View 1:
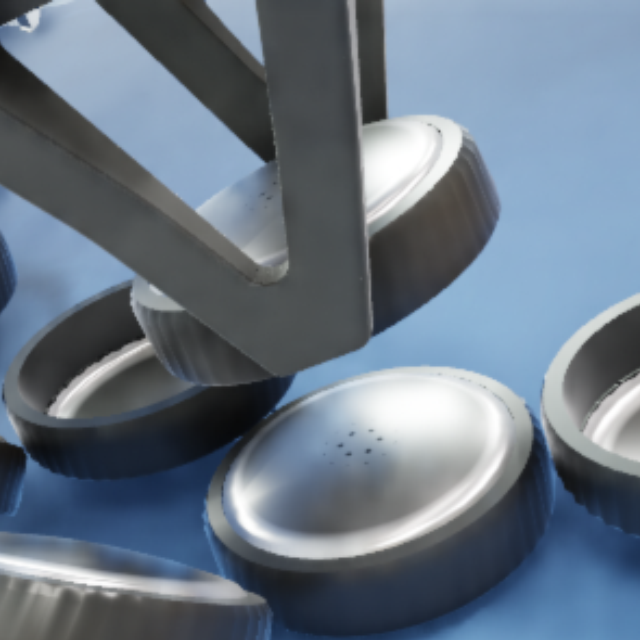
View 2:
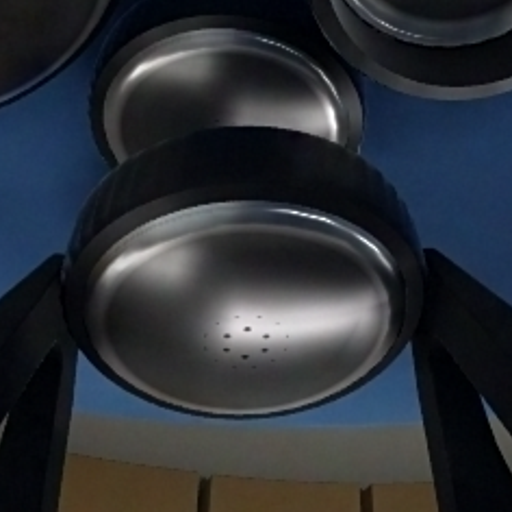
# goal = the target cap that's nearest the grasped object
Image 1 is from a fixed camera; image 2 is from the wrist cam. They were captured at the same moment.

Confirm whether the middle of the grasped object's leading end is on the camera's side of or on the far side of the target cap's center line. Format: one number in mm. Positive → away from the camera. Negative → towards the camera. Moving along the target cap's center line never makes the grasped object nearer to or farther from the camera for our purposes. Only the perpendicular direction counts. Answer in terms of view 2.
2.1

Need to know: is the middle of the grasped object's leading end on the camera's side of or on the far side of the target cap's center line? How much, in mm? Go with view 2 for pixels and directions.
2.1 mm to the far side

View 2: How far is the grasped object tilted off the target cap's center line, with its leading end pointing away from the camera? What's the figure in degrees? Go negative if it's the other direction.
10

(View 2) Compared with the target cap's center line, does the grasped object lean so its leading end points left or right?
Left
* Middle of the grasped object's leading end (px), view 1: (328, 278)
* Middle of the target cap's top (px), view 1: (359, 442)
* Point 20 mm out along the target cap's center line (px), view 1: (325, 338)
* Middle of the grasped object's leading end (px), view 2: (243, 268)
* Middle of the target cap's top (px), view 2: (224, 144)
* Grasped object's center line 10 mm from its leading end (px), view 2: (245, 312)
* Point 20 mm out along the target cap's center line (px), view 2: (217, 223)
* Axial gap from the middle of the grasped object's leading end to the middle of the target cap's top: 27.7 mm
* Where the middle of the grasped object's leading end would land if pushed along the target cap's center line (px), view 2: (247, 154)
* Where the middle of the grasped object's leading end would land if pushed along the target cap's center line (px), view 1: (374, 423)
